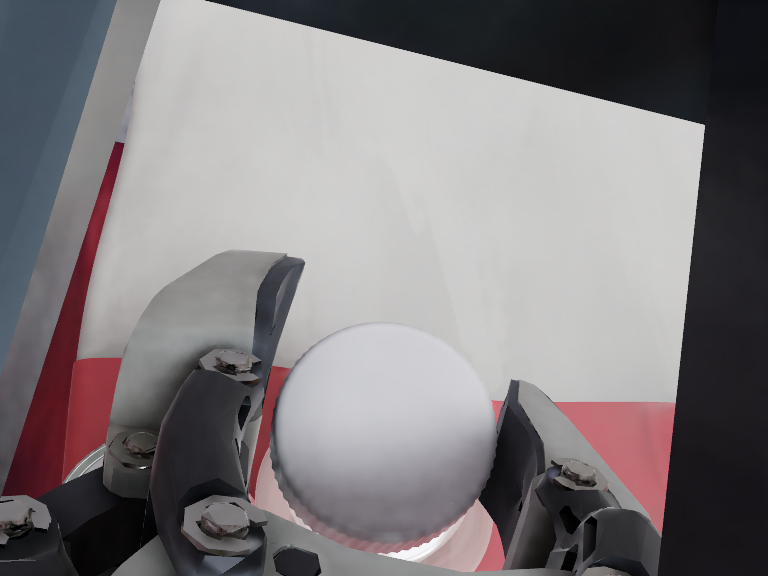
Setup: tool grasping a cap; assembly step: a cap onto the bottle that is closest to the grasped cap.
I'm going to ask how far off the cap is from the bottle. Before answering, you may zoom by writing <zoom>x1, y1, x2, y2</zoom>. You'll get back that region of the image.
<zoom>240, 236, 580, 576</zoom>
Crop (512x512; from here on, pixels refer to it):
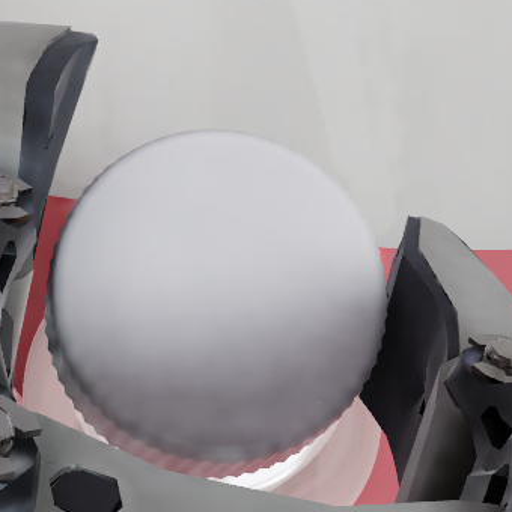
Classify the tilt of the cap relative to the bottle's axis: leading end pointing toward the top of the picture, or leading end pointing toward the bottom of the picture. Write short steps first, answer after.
Leading end at (208, 310)
10 mm back along its center line: (218, 291)
If it were straight, that would be at (210, 293)
The difference has a component of 2.9 px toward the top of the picture
At about 8.3 px/mm, that's 2.9 / 8.3 = 0.3 mm
Its upper end leans asin(0.3 / 10) = 2° that way, so its leading end points toward the bottom of the picture
Final answer: Down
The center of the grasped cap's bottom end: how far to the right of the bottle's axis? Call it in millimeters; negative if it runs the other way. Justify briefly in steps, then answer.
Leading end at (208, 310), bottle at (209, 346)
Gap along the axis ≈ 26.2 mm
Pushed straight on, it lands at (204, 345)
Its miss has a component of 5.8 px to the left
Scale that way ≈ 6.91 px/mm
Offset = 5.8 / 6.91 = 0.8 mm
Final answer: -0.8
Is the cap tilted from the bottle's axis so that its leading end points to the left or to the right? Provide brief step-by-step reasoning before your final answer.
Leading end at (208, 310)
10 mm back along its center line: (218, 291)
If it were straight, that would be at (210, 293)
The difference has a component of 8.8 px to the right
At about 8.37 px/mm, that's 8.8 / 8.37 = 1.1 mm
Its upper end leans asin(1.1 / 10) = 6° that way, so its leading end points to the left
Final answer: Left
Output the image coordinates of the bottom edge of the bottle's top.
(209, 493)
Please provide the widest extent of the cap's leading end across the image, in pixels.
328
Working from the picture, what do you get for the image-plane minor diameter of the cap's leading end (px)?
318
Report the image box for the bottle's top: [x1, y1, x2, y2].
[68, 210, 349, 492]
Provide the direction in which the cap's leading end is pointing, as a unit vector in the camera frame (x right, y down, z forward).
[-0.13, 0.39, 0.91]
